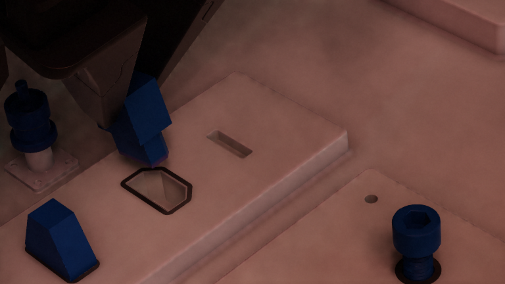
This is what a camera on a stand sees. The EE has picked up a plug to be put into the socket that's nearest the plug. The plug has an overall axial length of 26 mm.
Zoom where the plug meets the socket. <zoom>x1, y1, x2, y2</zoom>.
<zoom>100, 100, 280, 280</zoom>
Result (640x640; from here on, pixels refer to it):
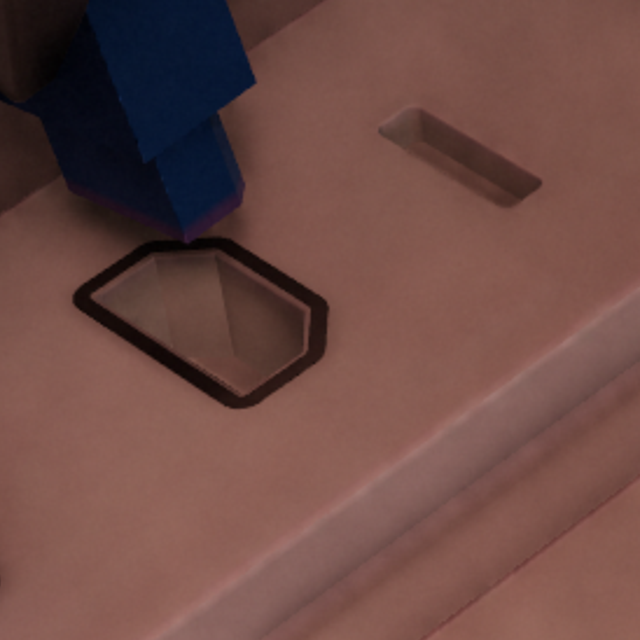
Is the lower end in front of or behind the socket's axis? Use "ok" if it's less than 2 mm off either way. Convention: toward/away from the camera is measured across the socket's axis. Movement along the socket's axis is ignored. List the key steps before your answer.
Lower end at [163, 190], socket at [213, 311]
Gap along the axis ≈ 9.1 mm
Pushed straight in, it lands at [179, 273]
Its miss has a component of 43.8 px away from the viewer
Scale that way ≈ 7.8 px/mm
Offset = 43.8 / 7.8 = 5.6 mm
Answer: behind
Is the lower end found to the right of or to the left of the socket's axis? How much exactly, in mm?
left, 2.2 mm
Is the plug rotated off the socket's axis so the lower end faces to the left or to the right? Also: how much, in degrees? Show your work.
Lower end at [163, 190]
10 mm back along its center line: [125, 92]
If it were straight, that would be at [145, 97]
The difference has a component of 18.9 px to the left
At about 12.32 px/mm, that's 18.9 / 12.32 = 1.5 mm
Its rear end leans asin(1.5 / 10) = 9° that way, so its lower end points to the right
Answer: right, 9 degrees
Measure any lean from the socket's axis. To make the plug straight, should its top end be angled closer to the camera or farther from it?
It should be angled closer to the camera.
